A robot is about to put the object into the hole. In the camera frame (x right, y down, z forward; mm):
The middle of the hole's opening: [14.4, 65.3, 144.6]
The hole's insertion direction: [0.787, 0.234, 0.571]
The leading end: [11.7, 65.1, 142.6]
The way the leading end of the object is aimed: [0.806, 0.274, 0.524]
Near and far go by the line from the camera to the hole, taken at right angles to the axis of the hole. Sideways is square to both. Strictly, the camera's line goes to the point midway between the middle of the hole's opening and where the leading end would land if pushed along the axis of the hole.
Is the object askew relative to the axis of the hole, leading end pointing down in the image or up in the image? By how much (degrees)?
Down, 3 degrees
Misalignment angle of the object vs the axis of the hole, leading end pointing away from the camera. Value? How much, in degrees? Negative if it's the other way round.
-2
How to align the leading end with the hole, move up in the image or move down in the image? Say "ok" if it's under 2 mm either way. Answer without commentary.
ok
